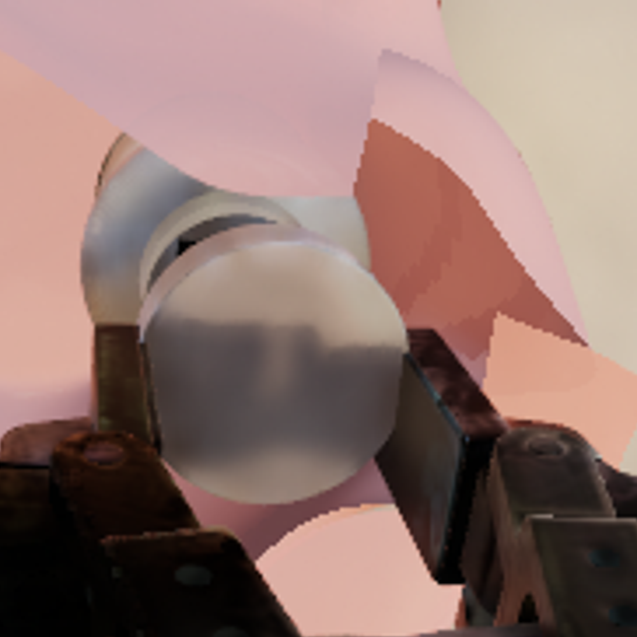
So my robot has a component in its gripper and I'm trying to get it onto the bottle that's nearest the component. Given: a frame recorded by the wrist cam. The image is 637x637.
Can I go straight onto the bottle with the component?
Yes. It's lined up and straight, so guide it straight on.
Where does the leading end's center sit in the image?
(263, 351)
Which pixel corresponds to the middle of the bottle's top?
(236, 303)
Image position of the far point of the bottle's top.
(263, 385)
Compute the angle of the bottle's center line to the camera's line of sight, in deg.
16°
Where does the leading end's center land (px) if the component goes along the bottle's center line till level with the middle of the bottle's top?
(248, 308)
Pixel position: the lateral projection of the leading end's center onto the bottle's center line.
(249, 346)
